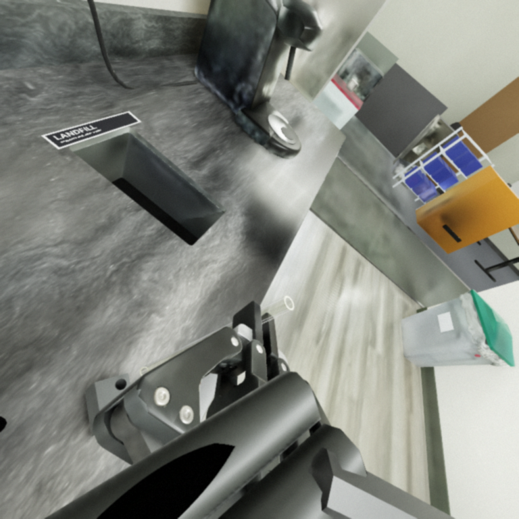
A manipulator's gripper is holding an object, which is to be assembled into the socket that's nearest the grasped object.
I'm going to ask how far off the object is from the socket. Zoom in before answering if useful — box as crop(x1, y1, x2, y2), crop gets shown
crop(80, 310, 180, 410)
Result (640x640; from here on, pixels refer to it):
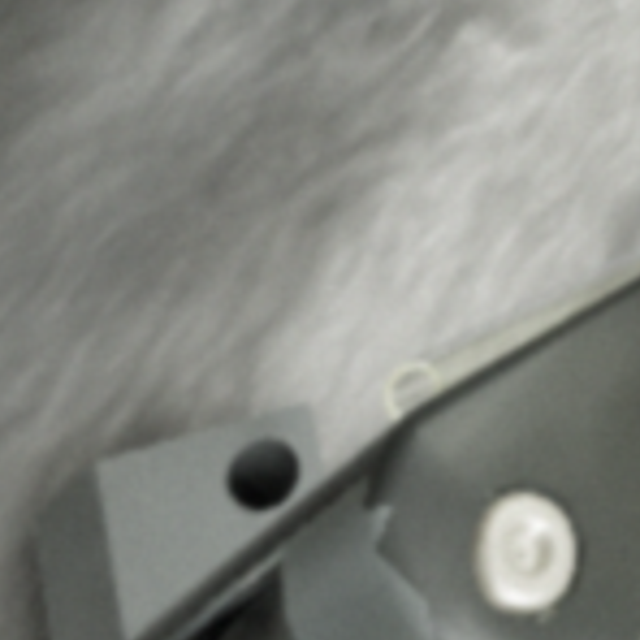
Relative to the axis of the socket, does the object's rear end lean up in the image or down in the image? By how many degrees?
Down, 9°
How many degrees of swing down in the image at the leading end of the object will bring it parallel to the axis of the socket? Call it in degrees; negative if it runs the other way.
9
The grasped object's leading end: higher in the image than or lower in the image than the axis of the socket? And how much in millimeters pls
Higher, 3.9 mm
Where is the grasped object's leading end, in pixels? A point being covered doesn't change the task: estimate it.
x=412, y=393
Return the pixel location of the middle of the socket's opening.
x=263, y=474
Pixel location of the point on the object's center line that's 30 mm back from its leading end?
x=497, y=353
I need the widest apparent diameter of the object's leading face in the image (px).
67 px
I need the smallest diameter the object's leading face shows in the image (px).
58 px
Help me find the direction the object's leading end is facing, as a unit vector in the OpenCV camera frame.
[-0.71, 0.46, 0.53]
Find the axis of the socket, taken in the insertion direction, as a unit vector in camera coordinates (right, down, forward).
[-0.67, 0.60, 0.43]
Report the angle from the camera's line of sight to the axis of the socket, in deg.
27°
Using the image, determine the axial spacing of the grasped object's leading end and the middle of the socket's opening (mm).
35.2 mm
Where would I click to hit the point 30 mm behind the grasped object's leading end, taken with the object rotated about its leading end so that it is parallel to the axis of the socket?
x=498, y=320
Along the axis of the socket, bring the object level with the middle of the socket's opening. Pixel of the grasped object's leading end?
x=322, y=470
